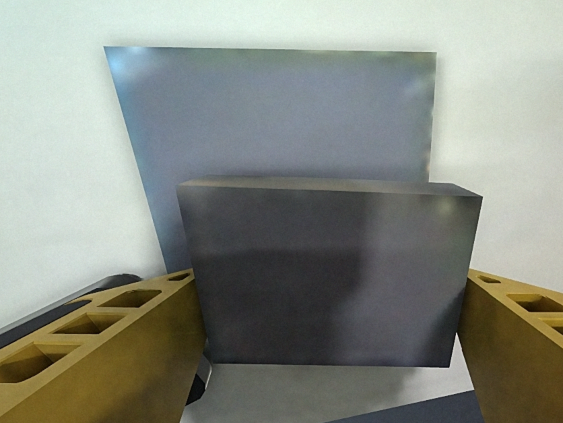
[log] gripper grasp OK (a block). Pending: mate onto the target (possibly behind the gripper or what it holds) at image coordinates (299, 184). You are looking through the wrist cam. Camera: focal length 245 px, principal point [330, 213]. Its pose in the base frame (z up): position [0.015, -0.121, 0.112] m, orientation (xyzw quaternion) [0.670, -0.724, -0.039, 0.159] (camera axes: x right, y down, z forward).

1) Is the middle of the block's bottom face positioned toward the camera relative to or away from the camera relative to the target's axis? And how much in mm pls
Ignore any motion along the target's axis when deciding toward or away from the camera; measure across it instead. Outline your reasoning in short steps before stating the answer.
Leading end at [330, 259], target at [299, 184]
Gap along the axis ≈ 11.8 mm
Pushed straight on, it lands at [325, 247]
Its miss has a component of 68.7 px away from the camera
Scale that way ≈ 2.18 px/mm
Offset = 68.7 / 2.18 = 31.5 mm
Final answer: 31.5 mm away
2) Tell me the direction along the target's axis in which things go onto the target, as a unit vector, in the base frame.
[0.00, 0.00, -1.00]
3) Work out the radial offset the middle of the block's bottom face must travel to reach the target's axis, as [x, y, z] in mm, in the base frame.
[30.1, 9.4, 0.0]
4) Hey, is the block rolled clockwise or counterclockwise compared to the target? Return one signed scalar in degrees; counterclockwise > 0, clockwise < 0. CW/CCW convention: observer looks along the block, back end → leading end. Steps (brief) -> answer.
Across its leading end, its midline runs from [219, 257] to [441, 261]
Matched to the target, that would run from [221, 263] to [442, 255]
So it's rolled about 3° clockwise
Final answer: -3
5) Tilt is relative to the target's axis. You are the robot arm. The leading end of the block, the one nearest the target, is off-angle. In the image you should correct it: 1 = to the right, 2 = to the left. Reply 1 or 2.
2
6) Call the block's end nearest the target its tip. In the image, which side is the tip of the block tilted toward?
Right
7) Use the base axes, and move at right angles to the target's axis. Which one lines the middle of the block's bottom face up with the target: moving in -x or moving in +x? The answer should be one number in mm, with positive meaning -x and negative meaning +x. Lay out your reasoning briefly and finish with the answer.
Move right ≈ -0.6 mm, along [0.28, -0.96, 0.00]
Move away from the camera ≈ -31.5 mm, along [-0.96, -0.28, 0.00]
x: -0.6 × 0.28 + -31.5 × -0.96 = 30.1 mm
Final answer: -30.1
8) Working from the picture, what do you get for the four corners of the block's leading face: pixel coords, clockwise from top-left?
[207, 174], [455, 177], [429, 328], [229, 324]
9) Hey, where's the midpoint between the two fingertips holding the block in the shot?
[330, 276]
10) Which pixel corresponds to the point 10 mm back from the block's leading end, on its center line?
[330, 272]
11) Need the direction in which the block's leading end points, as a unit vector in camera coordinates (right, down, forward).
[0.01, -0.32, 0.95]
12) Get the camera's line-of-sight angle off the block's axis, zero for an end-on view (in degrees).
29
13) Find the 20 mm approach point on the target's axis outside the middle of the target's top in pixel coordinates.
[303, 193]
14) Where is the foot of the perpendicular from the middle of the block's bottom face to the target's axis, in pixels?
[301, 189]
